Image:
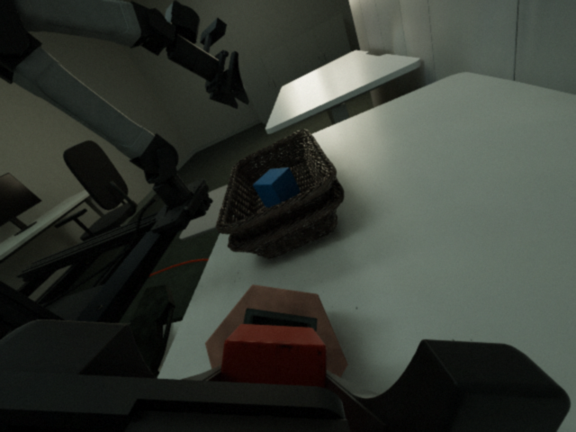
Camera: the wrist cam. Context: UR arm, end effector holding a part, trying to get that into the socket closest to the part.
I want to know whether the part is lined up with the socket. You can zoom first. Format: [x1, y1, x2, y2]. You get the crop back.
[210, 250, 380, 420]
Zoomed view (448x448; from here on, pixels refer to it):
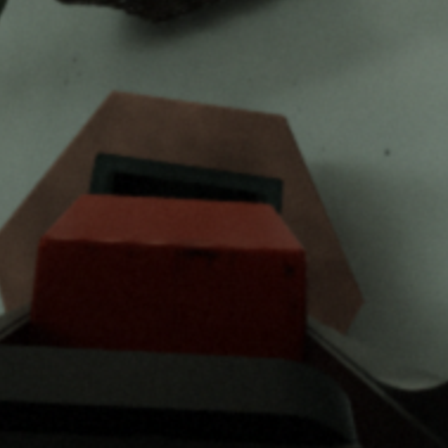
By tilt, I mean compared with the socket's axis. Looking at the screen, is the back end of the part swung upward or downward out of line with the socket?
downward
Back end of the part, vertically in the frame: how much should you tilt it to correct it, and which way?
6°, up
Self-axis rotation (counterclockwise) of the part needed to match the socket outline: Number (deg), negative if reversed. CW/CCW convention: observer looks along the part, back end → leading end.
-5
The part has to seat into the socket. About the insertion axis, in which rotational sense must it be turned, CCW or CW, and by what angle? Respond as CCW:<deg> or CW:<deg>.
CW:5
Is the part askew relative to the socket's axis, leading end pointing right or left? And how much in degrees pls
0°
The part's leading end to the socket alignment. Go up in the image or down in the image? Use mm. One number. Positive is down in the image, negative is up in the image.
-2
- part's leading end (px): (169, 307)
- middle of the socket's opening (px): (175, 273)
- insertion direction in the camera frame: [-0.04, 0.36, 0.93]
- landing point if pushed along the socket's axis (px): (171, 282)
